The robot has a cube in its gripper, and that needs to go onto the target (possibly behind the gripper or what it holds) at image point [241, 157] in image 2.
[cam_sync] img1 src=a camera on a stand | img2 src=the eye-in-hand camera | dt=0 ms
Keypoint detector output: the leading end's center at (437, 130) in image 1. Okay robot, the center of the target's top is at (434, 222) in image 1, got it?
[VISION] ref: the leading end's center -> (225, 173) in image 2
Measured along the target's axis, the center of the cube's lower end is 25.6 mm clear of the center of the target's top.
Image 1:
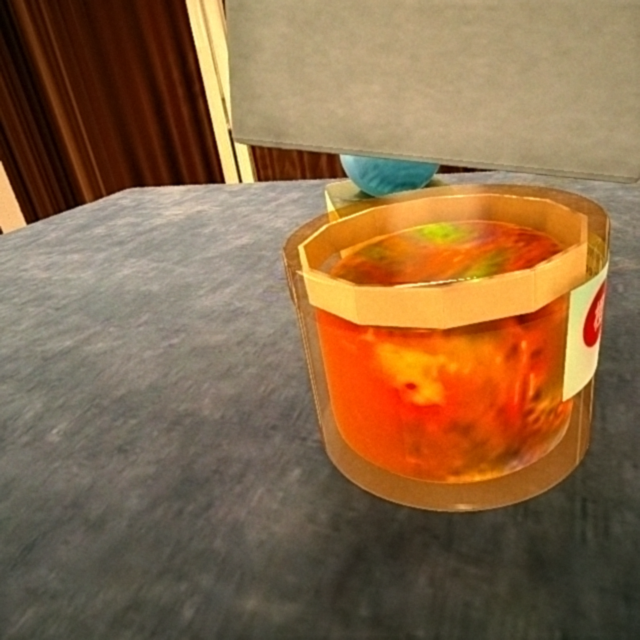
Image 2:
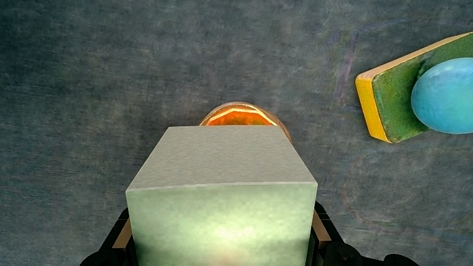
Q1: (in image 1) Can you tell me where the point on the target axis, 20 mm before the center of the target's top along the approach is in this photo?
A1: (429, 147)

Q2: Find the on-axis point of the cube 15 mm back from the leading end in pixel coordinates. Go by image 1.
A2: (447, 58)

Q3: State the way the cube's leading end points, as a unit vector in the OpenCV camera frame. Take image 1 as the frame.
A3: [-0.03, 0.87, 0.49]

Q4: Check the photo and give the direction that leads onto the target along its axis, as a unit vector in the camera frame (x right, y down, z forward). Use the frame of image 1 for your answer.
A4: [0.16, 0.89, 0.43]

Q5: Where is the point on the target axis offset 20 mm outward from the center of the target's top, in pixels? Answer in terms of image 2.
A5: (243, 165)

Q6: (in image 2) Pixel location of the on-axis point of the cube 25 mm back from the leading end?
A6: (225, 195)

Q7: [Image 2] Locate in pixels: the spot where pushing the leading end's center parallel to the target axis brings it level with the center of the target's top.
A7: (225, 162)

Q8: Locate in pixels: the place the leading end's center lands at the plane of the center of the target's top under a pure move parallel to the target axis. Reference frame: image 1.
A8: (444, 237)

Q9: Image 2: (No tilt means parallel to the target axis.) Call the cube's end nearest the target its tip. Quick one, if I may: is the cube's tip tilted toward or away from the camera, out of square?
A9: Toward

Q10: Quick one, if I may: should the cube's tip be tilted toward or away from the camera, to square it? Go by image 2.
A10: Away

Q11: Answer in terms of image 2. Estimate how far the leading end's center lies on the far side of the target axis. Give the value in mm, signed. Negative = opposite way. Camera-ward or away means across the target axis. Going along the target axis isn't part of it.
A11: 2.6

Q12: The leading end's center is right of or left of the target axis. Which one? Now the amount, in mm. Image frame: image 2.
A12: left, 13.2 mm

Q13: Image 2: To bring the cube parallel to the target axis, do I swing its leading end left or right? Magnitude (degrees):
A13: left, 1°

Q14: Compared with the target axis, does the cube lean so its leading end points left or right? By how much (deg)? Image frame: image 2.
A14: right, 1°

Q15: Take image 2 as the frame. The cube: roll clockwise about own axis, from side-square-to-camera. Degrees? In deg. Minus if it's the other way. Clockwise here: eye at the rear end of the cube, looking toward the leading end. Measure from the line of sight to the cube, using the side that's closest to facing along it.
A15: -1

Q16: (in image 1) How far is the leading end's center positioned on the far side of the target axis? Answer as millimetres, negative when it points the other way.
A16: -13.2

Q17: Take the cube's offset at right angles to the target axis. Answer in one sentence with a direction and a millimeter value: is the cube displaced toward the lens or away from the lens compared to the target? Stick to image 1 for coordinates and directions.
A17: It is displaced 13.2 mm toward the lens.
